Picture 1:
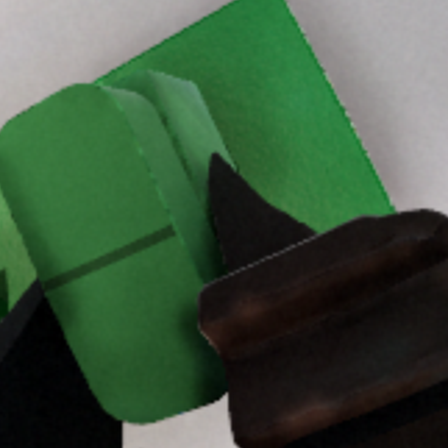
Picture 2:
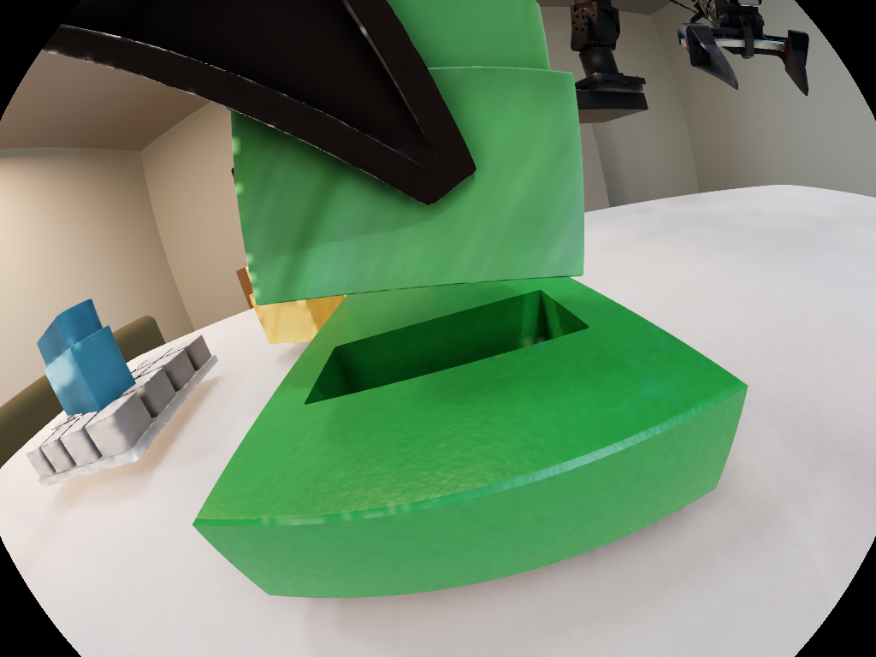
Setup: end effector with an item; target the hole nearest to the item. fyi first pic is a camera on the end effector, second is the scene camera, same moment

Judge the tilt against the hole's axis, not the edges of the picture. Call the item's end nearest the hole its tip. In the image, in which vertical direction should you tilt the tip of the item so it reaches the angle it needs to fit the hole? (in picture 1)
Up
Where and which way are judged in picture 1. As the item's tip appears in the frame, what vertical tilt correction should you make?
Tip tilted up
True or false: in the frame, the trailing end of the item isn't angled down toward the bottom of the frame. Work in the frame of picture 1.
True
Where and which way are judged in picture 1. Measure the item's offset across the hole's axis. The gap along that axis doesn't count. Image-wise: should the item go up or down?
Down
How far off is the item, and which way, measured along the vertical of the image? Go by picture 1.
1.5 mm toward the top
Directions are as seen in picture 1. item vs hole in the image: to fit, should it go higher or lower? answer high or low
low
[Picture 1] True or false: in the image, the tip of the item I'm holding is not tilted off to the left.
True
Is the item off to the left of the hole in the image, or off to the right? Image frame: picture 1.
It's off to the right.
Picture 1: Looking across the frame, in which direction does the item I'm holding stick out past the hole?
To the right.
